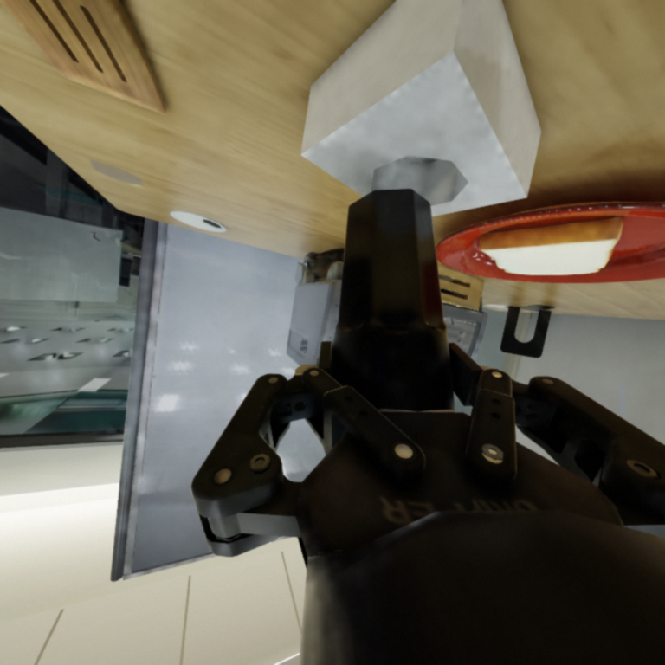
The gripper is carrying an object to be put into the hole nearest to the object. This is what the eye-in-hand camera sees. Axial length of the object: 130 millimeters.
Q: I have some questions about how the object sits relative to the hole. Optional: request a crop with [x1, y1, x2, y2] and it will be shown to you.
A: [250, 150, 600, 500]
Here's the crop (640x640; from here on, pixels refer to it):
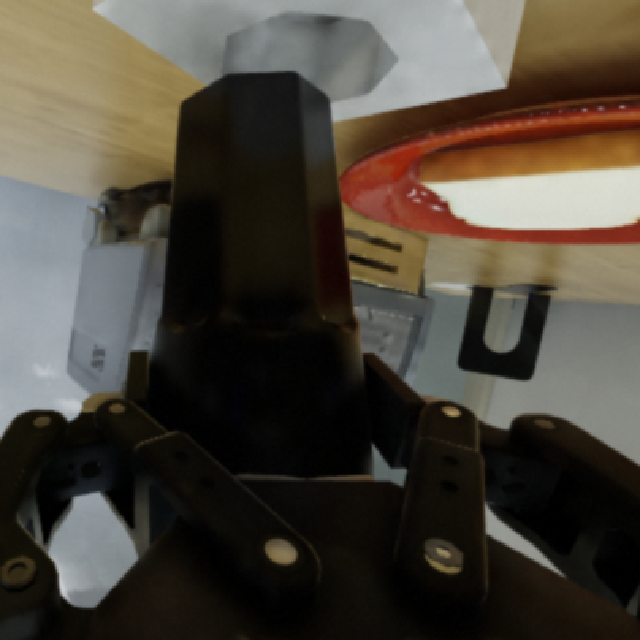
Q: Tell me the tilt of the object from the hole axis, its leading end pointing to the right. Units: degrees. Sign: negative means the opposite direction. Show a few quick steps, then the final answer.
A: Leading end at (249, 114)
50 mm back along its center line: (250, 251)
If it were straight, that would be at (224, 253)
The difference has a component of 25.3 px to the right
At about 2.82 px/mm, that's 25.3 / 2.82 = 9.0 mm
Its tail end leans asin(9.0 / 50) = 10° that way, so its leading end points to the left
Final answer: -10
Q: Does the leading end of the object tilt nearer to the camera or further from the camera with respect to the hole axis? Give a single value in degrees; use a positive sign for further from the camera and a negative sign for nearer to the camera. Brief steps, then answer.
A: If it were straight, the object would be seen about 67° from end-on
It's seen about 61° from end-on
Its tail end leans 67 - 61 = 6° nearer to the camera, so its leading end points further from the camera
Final answer: 6
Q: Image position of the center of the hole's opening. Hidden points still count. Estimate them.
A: (302, 67)
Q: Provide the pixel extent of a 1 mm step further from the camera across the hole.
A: 1.6
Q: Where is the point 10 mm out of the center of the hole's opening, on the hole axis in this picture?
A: (296, 96)
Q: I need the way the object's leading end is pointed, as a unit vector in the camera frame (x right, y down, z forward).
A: [0.01, -1.00, 0.06]
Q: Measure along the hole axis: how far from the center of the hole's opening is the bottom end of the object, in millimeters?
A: 17.4 mm
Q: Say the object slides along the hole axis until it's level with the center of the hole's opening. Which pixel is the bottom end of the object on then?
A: (258, 64)
